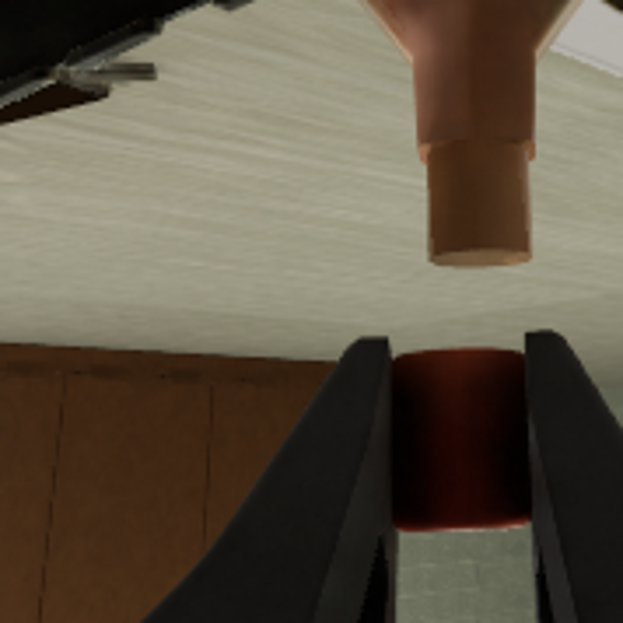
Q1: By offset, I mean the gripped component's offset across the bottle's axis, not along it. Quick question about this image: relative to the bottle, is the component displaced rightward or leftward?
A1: It's displaced leftward.

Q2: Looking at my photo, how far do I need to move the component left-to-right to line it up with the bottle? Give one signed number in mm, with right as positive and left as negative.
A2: +2.2 mm

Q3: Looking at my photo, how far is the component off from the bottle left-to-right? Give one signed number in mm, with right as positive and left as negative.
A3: -2.2 mm
